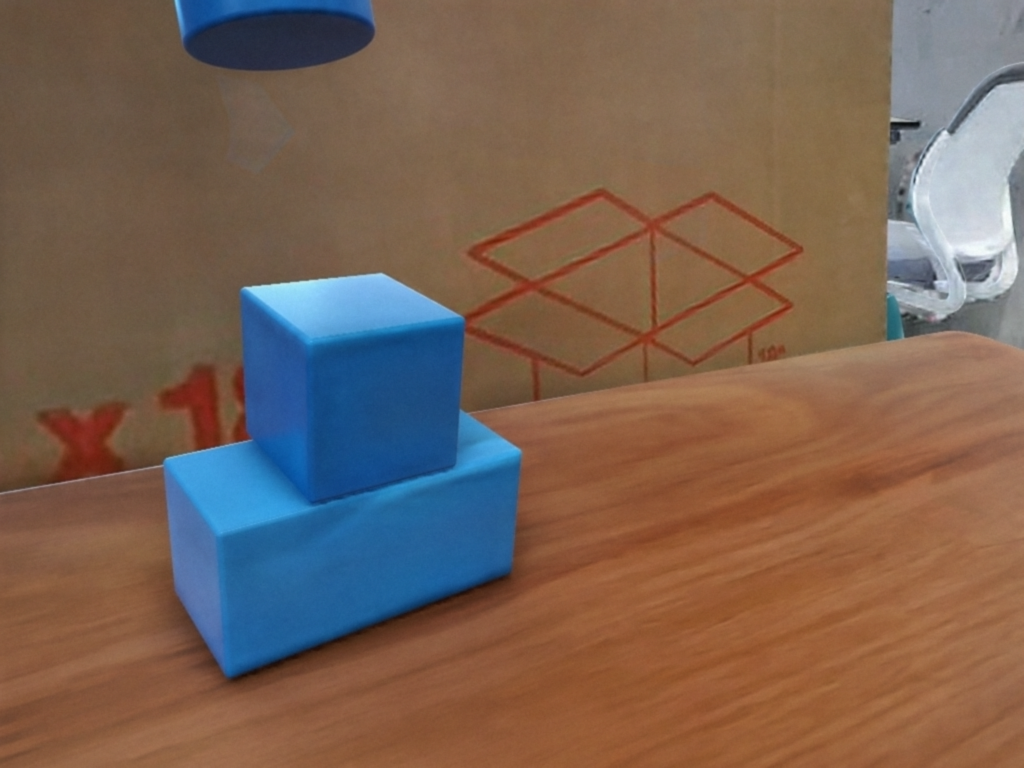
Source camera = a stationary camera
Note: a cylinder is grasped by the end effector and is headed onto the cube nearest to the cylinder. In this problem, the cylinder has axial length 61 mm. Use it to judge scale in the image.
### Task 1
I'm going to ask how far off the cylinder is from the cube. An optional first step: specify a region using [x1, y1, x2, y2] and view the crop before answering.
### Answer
[30, 0, 650, 620]
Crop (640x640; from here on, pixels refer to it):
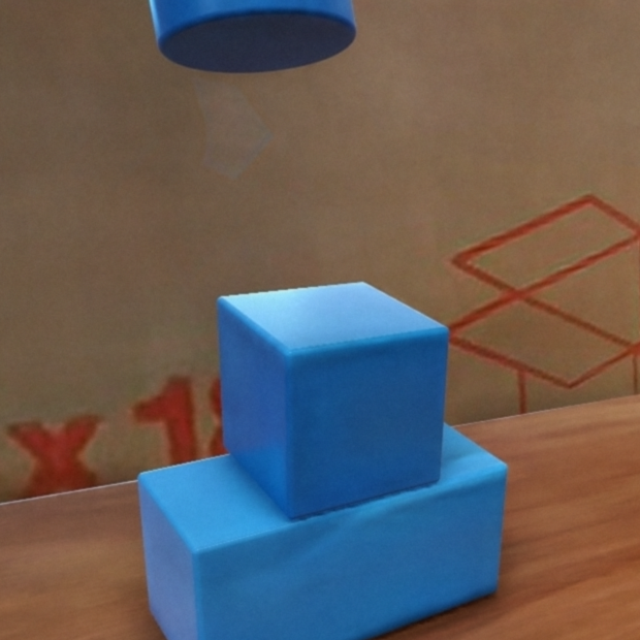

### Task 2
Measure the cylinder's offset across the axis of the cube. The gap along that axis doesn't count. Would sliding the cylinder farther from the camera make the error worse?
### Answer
Yes

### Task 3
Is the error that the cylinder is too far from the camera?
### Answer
Yes

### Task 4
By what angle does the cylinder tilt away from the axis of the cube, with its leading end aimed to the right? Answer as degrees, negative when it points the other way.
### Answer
9

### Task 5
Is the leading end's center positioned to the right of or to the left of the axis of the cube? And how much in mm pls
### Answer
10.7 mm left

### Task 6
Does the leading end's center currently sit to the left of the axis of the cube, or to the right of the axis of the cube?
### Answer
left

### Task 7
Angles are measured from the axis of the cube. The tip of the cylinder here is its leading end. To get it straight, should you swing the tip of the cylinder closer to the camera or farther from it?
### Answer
farther

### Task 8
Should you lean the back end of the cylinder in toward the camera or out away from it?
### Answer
toward

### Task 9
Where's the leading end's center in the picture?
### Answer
(260, 46)

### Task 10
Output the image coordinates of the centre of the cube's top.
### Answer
(331, 311)

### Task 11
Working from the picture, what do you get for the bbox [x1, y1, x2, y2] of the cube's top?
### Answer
[213, 280, 452, 352]

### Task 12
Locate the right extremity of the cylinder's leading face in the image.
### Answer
(357, 38)

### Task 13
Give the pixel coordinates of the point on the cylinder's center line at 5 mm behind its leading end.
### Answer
(255, 12)

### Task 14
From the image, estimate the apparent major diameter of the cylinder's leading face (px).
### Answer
199

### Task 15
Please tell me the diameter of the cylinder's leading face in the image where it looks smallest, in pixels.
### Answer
61

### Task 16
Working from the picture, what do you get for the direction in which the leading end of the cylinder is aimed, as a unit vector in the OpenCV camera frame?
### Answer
[0.14, 0.98, 0.11]

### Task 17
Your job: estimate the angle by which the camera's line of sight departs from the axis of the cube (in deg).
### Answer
72

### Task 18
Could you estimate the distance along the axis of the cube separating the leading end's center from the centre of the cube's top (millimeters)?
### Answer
40.6

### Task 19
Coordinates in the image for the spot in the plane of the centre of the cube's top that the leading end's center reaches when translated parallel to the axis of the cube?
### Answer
(266, 300)

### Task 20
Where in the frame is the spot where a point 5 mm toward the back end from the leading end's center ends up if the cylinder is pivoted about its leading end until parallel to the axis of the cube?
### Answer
(259, 11)
